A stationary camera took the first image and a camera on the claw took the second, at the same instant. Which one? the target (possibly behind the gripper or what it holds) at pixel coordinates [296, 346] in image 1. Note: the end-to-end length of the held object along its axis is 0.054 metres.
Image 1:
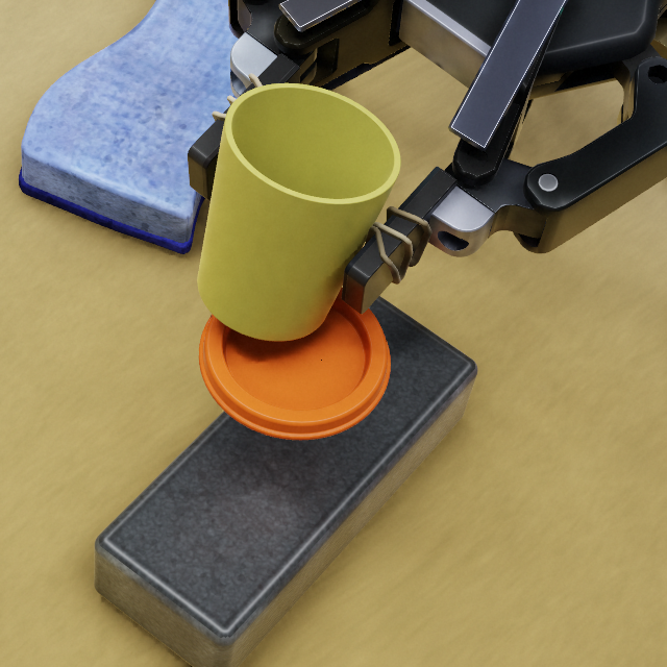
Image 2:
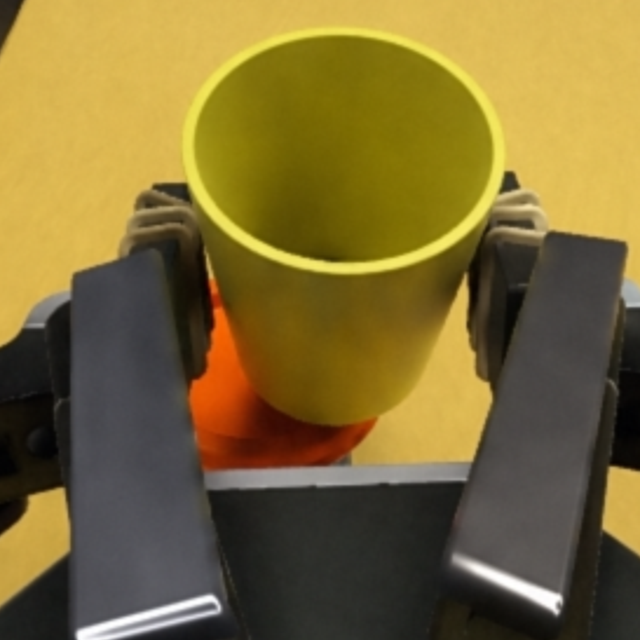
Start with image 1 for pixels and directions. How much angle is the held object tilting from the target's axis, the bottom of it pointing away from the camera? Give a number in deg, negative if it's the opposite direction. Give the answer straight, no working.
-11
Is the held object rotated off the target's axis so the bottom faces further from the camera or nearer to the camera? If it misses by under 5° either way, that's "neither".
Nearer
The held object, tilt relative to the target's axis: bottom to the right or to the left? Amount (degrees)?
Left, 8°
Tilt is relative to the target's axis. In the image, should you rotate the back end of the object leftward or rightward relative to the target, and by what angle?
Leftward, 8°
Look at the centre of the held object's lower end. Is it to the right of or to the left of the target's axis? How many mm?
Left, 11.1 mm
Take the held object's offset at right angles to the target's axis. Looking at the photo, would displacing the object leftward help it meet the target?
No
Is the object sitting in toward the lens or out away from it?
out
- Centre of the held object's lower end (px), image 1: (262,293)
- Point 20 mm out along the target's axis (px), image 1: (304,303)
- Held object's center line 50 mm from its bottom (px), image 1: (309,152)
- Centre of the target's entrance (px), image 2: (255,357)
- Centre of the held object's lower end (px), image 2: (333,340)
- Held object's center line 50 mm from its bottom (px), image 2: (343,158)
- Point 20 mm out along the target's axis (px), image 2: (253,280)
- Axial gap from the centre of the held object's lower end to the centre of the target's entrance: 7.8 mm
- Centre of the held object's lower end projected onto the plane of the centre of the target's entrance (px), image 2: (331,368)
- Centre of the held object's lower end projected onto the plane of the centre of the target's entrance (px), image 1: (260,310)
